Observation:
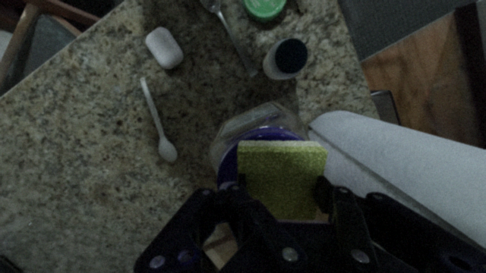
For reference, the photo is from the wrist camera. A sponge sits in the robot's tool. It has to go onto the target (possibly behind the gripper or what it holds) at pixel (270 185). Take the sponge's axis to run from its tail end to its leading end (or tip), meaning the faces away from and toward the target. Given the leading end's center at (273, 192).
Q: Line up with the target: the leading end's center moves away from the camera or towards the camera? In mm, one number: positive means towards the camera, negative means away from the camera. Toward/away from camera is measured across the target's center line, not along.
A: +0.9
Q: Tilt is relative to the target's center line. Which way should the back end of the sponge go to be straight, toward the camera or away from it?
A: Toward the camera, by 5.5°.
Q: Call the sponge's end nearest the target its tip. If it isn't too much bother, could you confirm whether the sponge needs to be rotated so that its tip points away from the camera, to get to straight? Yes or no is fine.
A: Yes
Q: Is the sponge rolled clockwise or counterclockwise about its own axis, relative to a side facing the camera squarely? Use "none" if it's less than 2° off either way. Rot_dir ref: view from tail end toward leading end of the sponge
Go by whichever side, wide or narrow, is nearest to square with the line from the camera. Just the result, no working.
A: Clockwise
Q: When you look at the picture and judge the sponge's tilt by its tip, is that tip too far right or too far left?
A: The tip is too far right.
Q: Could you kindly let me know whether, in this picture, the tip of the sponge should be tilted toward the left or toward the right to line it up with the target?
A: The tip should be tilted toward the left.
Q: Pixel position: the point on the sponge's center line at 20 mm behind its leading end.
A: (276, 208)
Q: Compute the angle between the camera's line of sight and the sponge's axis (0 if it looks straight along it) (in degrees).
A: 41.0°
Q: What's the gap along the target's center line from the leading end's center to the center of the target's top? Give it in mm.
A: 12.8 mm
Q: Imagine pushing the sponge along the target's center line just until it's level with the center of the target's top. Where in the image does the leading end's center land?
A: (271, 185)
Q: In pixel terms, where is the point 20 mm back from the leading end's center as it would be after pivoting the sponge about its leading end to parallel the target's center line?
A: (276, 206)
